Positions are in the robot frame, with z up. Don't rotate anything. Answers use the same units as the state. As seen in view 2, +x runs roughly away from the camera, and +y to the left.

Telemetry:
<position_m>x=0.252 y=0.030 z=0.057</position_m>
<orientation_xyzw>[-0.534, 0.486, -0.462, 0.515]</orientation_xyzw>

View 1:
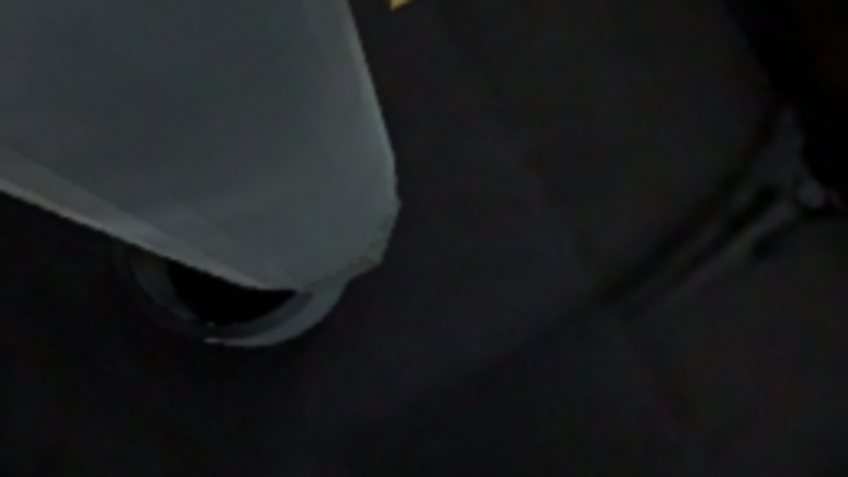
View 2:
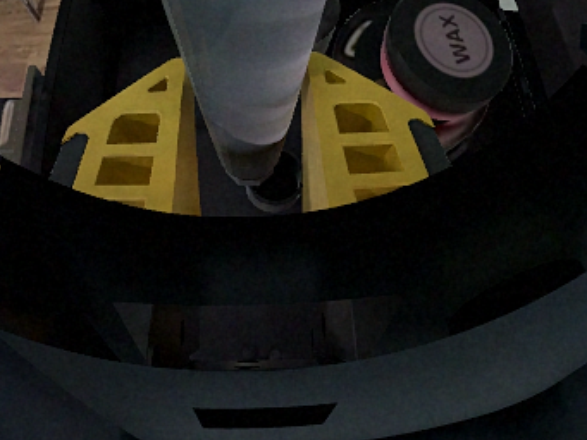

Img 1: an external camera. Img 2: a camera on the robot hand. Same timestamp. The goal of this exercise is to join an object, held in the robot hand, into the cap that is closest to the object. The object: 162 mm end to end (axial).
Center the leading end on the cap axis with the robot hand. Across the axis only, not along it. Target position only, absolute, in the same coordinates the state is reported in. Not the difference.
x=0.249 y=0.019 z=0.057
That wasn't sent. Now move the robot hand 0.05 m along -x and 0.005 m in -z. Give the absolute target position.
x=0.202 y=0.030 z=0.052
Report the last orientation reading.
[-0.534, 0.486, -0.462, 0.515]
